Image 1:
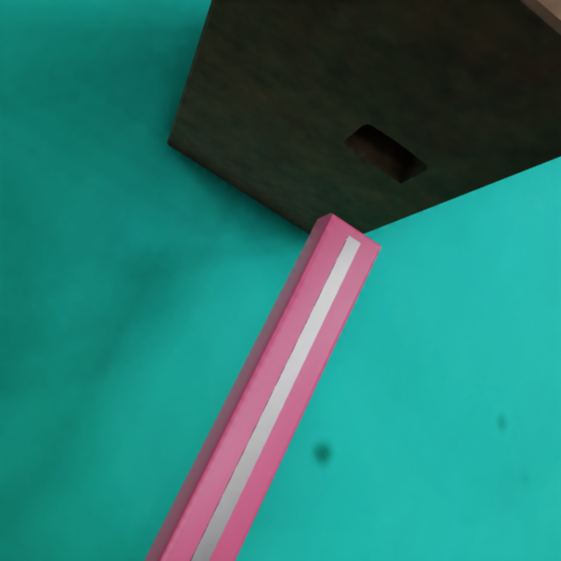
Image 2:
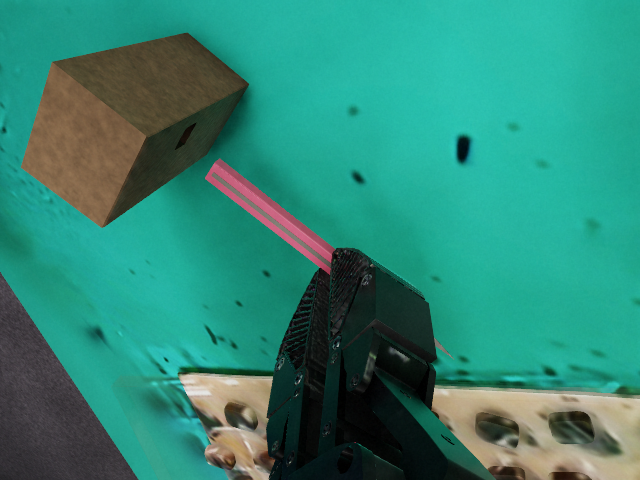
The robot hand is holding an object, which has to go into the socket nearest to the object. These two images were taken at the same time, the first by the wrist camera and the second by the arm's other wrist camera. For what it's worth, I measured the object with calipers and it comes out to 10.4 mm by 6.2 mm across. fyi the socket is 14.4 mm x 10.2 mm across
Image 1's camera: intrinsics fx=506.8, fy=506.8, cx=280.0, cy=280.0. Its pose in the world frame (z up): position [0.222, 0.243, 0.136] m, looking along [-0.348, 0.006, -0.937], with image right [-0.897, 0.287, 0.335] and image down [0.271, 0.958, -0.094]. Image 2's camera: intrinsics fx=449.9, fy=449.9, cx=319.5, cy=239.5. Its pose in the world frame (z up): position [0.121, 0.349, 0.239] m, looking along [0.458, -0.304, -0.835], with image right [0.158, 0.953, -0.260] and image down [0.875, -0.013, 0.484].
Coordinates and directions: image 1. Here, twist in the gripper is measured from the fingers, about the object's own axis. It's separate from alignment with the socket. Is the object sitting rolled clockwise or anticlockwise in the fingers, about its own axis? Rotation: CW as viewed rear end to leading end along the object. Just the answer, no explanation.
Anticlockwise
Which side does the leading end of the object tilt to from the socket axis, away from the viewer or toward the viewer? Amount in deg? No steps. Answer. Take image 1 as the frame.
0°
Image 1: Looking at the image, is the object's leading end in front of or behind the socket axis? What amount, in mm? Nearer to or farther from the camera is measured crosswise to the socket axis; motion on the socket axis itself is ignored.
5 mm in front
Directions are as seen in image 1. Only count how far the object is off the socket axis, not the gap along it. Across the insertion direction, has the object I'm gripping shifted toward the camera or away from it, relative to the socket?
It has shifted toward the camera.
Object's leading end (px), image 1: (350, 232)
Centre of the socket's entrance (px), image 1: (385, 154)
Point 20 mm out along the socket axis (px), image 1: (340, 245)
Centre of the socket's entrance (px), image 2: (185, 136)
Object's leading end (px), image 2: (211, 168)
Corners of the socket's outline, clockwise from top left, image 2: (185, 128), (197, 121), (184, 144), (173, 151)
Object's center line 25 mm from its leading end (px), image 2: (254, 202)
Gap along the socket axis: 19 mm
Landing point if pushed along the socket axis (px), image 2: (178, 142)
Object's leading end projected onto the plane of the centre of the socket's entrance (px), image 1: (395, 140)
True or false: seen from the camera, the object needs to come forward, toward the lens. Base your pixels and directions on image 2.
False
